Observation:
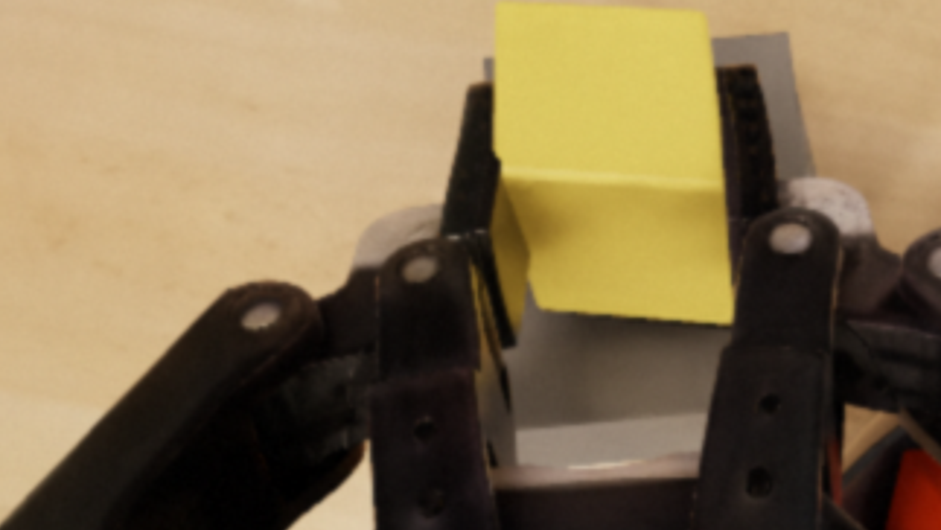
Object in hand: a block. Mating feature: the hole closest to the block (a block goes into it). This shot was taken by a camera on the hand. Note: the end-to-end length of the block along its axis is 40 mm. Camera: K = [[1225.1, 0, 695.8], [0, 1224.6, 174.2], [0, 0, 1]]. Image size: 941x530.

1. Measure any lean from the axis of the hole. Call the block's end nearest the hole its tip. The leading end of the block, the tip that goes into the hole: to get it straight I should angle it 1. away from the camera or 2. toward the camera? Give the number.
1
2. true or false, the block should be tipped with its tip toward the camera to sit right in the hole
false
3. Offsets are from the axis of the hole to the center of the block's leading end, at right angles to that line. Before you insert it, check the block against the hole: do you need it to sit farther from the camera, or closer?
Farther
